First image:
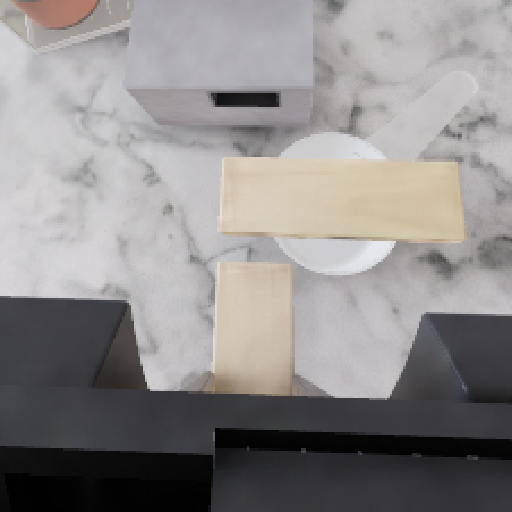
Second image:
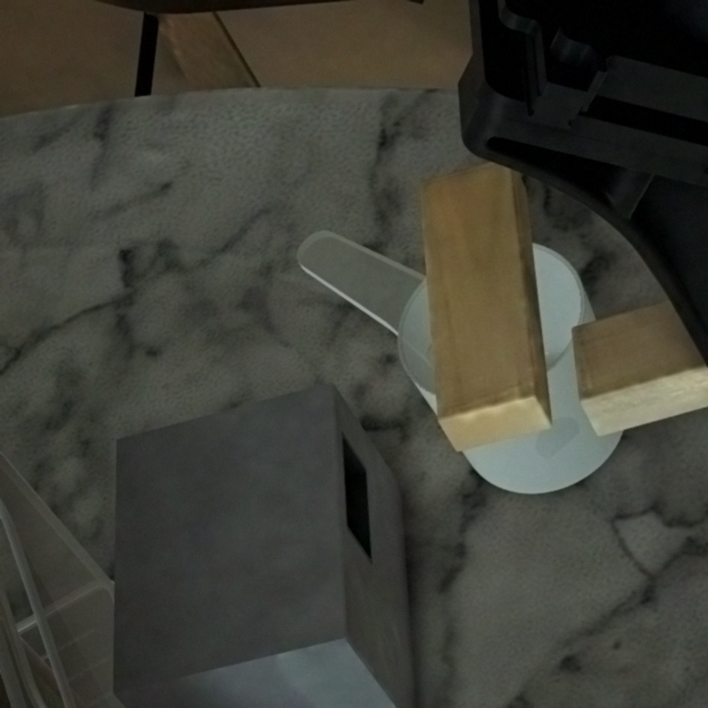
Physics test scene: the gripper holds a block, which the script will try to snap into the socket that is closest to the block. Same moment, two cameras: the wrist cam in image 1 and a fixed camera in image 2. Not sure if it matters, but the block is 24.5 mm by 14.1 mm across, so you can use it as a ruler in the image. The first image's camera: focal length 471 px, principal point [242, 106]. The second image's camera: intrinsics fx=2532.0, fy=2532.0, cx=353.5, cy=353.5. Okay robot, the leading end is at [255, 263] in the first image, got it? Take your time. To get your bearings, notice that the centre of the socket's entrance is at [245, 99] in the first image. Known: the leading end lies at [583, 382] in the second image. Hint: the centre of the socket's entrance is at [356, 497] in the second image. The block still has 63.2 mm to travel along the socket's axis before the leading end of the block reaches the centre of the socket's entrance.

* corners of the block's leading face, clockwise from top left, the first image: [217, 261], [293, 263], [289, 265], [219, 263]
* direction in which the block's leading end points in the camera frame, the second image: [-0.92, 0.27, 0.26]

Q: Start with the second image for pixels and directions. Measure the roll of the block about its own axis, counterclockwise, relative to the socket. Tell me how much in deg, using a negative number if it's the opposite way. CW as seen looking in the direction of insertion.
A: -5

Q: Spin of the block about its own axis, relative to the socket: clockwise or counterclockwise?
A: clockwise
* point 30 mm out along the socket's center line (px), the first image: [242, 172]

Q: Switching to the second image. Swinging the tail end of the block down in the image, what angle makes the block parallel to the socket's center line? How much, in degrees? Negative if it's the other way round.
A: 1

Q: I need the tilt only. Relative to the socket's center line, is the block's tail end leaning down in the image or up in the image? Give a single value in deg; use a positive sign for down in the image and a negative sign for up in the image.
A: -1
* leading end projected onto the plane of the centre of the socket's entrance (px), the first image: [260, 87]
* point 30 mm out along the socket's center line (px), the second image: [471, 468]

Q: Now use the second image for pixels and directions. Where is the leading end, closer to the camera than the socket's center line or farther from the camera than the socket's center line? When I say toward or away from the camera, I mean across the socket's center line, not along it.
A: closer

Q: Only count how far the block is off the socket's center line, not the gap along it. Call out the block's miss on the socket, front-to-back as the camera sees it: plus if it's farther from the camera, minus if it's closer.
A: -6.4 mm
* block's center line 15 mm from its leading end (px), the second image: [643, 365]

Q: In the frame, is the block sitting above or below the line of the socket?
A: Above
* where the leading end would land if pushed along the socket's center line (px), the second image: [336, 446]

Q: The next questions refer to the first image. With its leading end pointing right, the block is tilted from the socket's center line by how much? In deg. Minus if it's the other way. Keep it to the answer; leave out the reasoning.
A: 0
